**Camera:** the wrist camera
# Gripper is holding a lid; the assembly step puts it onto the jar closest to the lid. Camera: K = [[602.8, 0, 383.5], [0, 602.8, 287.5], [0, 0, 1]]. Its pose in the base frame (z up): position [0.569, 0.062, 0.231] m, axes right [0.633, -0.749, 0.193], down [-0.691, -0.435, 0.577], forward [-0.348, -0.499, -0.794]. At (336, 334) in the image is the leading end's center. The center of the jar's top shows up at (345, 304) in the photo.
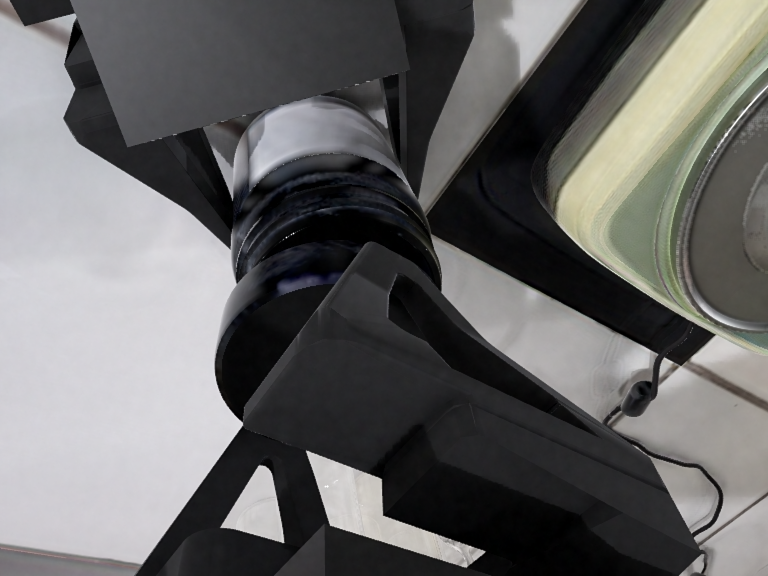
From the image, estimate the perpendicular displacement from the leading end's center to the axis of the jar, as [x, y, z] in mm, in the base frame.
[8.2, 2.2, 0.0]
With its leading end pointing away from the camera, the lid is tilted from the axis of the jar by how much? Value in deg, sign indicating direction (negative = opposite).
0.8
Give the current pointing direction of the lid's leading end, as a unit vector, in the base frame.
[0.06, -0.08, -1.00]
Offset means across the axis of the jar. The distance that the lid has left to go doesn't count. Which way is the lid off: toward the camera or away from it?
Away from the camera, 7.2 mm.
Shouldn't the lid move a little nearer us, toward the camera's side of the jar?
Yes
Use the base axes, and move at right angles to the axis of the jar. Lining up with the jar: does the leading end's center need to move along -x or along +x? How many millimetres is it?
8.2 mm +x
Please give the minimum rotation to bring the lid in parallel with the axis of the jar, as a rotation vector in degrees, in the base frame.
[4, 4, 0]
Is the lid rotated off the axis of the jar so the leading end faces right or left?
Right
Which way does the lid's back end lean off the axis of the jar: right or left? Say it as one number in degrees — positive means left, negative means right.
5.6
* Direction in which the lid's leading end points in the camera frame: [-0.09, -0.58, 0.81]
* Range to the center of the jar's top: 17.4 cm
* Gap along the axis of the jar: 3.5 mm
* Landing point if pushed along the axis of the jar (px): (334, 327)
